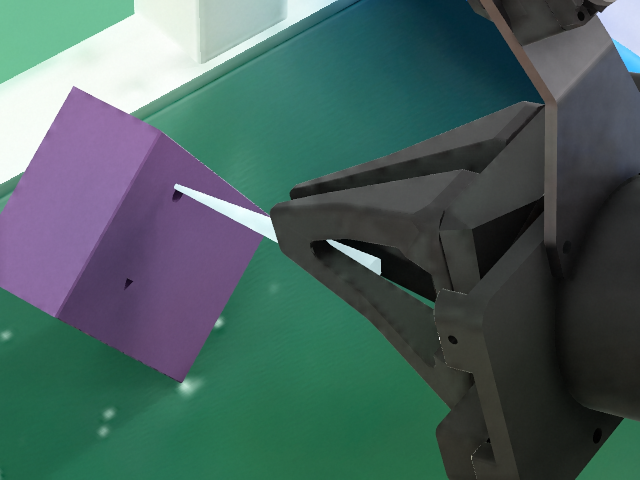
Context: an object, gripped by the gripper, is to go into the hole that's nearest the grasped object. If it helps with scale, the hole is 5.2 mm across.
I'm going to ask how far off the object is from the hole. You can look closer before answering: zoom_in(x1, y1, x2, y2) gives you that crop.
zoom_in(100, 100, 260, 260)
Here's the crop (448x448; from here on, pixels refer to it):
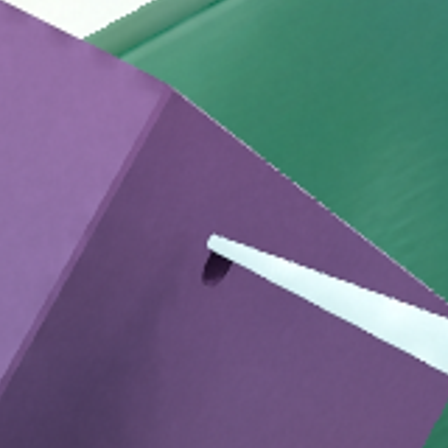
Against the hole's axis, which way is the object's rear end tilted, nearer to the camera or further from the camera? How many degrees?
nearer, 3°
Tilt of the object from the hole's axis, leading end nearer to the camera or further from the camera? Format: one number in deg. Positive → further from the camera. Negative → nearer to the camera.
3
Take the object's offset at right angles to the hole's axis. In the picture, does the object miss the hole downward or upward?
It misses upward in the picture.
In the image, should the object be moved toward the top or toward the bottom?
Bottom
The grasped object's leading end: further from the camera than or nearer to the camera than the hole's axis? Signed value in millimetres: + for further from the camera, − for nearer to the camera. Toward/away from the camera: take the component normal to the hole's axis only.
-9.3
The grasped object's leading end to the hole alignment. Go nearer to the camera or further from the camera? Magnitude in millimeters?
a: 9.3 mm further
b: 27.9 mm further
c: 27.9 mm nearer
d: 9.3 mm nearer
a
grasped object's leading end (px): (211, 241)
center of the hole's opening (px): (218, 263)
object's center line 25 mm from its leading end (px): (418, 332)
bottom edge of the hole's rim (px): (206, 287)
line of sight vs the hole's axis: 63°
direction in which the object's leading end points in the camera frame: [-0.82, -0.36, 0.45]
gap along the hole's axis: 3.0 mm
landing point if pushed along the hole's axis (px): (187, 228)
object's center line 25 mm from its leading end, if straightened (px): (418, 348)
